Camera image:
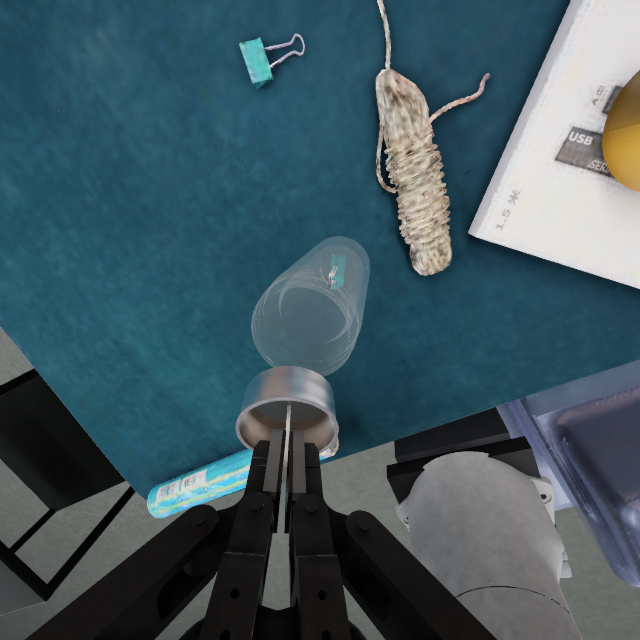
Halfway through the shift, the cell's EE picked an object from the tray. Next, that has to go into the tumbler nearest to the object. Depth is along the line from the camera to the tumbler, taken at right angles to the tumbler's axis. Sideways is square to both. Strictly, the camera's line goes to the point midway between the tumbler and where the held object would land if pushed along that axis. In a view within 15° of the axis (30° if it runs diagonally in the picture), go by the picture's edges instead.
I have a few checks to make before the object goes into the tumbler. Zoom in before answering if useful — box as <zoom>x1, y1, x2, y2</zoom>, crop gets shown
<zoom>120, 260, 400, 540</zoom>
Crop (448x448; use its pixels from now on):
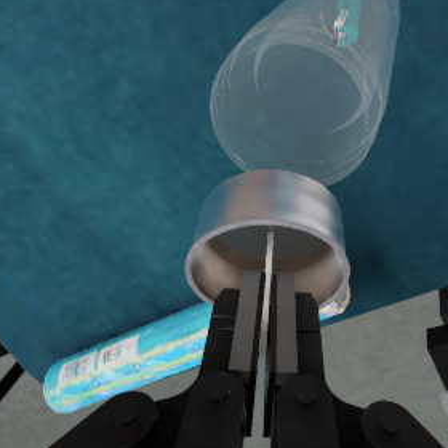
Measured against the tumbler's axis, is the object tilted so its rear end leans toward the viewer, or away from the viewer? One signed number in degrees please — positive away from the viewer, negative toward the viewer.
10.8
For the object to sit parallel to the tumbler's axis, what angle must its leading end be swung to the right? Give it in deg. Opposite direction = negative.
16.3
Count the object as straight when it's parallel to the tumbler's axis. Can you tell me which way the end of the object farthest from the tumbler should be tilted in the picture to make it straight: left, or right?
Left
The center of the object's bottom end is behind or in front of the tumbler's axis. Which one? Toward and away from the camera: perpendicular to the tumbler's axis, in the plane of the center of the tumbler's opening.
Behind
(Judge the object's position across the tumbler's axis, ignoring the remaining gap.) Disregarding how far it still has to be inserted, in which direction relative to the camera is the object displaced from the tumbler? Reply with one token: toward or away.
away
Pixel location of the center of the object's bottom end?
(271, 219)
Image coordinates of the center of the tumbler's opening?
(290, 117)
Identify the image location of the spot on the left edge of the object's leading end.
(203, 202)
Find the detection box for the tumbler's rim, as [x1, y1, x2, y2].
[218, 44, 366, 183]
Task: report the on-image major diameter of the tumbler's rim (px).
150 px
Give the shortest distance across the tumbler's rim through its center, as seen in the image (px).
134 px
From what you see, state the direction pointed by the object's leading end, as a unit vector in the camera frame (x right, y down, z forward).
[-0.02, -0.60, 0.80]
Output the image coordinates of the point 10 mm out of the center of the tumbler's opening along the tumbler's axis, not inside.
(284, 128)
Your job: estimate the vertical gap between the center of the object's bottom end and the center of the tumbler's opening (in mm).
23.8 mm
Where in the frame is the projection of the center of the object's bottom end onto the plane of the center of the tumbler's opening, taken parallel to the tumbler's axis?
(287, 184)
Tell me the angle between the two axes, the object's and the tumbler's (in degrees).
19.5°
